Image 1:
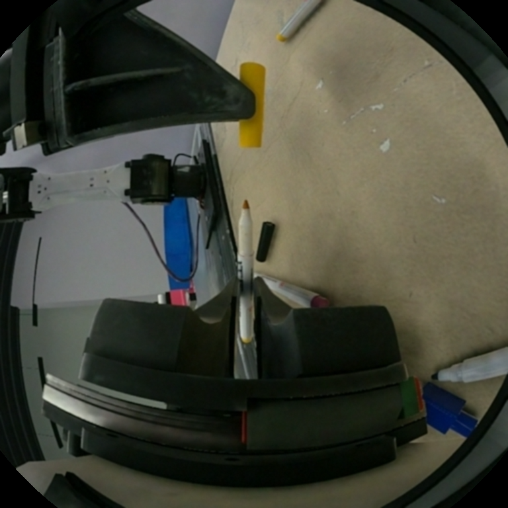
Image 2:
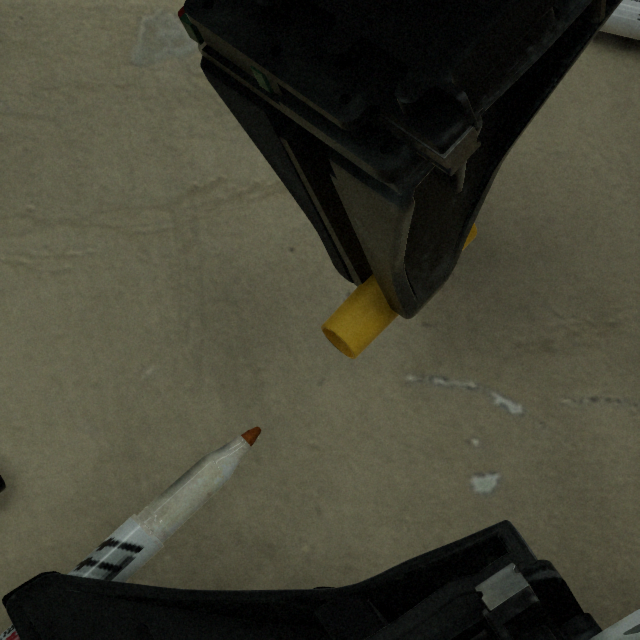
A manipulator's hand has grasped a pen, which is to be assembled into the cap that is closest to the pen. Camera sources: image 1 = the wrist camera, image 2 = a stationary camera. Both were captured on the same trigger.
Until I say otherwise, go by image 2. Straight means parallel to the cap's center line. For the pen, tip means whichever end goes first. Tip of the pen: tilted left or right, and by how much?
Right by 4°
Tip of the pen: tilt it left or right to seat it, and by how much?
Left by 4°
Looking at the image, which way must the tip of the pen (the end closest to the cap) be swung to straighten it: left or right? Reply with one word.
left
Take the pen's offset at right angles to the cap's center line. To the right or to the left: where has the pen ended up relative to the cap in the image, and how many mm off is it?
To the right, 1 mm
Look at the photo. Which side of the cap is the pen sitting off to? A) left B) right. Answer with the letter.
B
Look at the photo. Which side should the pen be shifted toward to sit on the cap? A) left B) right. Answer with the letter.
A
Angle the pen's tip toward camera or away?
away
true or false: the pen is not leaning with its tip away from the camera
true
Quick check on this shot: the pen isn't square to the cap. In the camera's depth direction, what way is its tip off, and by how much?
Toward the camera, 3°
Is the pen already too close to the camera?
Yes
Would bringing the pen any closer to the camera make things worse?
Yes
